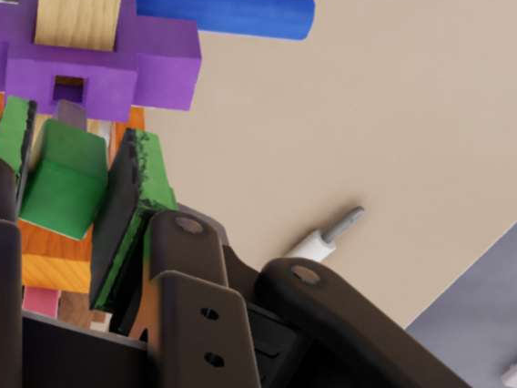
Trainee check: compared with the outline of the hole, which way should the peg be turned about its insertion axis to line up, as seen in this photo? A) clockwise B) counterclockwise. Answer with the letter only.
B
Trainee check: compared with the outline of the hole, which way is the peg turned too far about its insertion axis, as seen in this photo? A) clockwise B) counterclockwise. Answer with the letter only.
A
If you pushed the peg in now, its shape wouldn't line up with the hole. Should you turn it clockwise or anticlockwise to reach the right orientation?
Turn it anticlockwise.
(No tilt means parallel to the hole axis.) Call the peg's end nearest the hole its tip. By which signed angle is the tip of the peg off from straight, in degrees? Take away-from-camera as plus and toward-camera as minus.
+14°
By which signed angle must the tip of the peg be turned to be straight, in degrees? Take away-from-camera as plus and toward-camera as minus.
-14°
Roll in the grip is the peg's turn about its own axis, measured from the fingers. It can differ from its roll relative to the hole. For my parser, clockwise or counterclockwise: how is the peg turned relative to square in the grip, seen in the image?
clockwise
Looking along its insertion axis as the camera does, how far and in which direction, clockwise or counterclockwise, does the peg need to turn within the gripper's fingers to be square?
It needs to turn 6° counterclockwise in the fingers.
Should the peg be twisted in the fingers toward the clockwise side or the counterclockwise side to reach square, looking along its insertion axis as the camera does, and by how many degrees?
the counterclockwise side, 6 degrees
